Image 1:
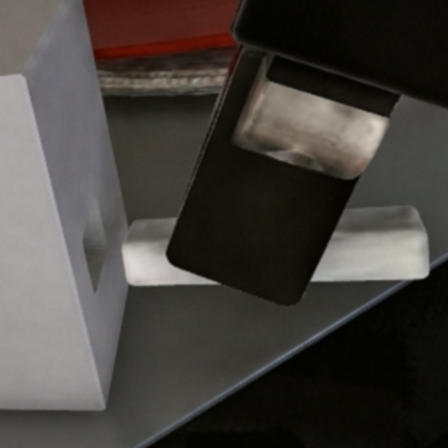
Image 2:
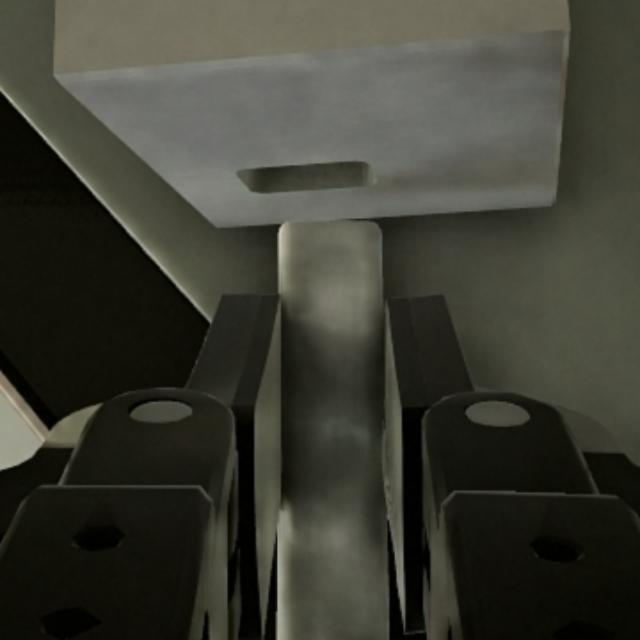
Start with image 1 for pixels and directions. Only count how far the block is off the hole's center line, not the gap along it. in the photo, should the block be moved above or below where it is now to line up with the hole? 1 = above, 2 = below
1
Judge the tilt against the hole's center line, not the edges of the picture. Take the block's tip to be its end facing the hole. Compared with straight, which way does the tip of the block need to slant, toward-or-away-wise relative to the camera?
Toward the camera
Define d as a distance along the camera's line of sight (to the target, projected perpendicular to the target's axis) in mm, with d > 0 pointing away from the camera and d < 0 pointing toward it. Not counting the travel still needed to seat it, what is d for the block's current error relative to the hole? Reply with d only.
4
